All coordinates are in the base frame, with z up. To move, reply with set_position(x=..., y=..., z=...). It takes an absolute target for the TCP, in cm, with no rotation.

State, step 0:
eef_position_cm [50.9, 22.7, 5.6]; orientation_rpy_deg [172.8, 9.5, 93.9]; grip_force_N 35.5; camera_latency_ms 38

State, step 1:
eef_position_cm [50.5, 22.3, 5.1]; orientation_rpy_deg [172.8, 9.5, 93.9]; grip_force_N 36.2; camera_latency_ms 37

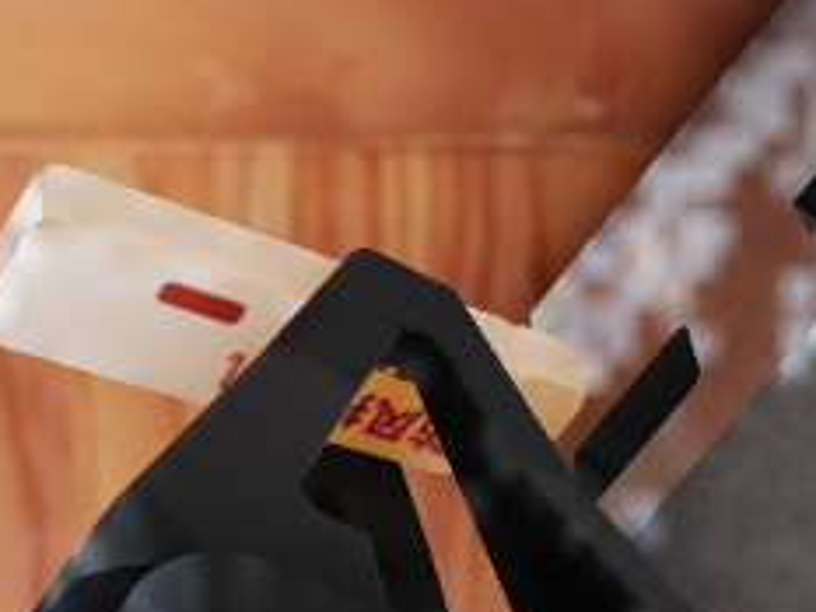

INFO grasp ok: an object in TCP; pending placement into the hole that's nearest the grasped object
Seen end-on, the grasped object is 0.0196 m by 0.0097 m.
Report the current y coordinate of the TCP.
22.3
